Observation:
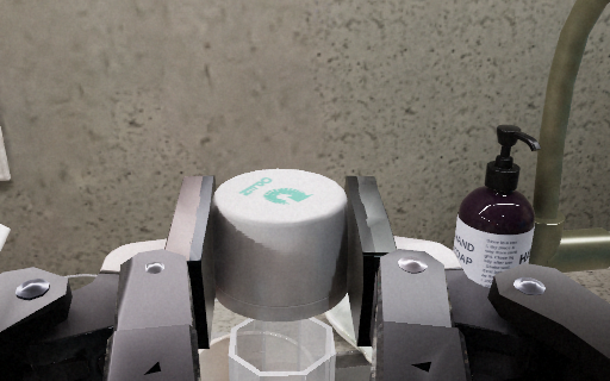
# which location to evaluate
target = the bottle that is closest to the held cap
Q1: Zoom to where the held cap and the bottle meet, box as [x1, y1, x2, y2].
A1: [110, 81, 410, 381]
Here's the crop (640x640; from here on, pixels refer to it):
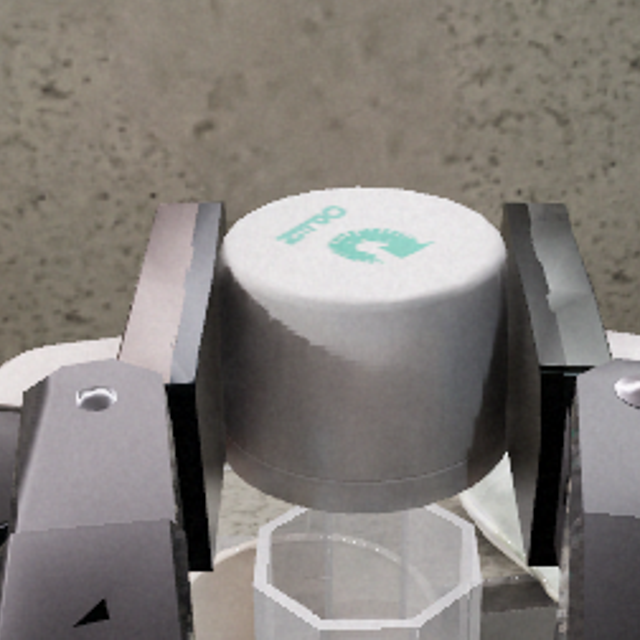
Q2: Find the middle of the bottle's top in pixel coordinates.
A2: (367, 554)
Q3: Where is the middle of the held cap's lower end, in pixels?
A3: (364, 427)
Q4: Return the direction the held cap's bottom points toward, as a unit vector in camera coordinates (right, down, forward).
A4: [-0.01, 0.91, 0.42]
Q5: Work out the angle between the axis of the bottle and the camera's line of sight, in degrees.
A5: 53°
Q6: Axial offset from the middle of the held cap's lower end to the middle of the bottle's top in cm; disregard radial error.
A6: 1.54 cm
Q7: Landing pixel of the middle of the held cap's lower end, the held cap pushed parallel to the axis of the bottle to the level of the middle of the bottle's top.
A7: (364, 541)
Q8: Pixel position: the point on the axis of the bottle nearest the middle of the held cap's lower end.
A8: (367, 440)
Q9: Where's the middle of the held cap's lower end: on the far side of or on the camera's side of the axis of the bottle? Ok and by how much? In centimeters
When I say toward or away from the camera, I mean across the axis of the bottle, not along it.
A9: Far side, 0.25 cm
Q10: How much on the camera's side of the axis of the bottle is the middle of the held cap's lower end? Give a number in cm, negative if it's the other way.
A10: -0.25
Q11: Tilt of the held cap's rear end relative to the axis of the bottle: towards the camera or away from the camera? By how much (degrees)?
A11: Towards, 1°
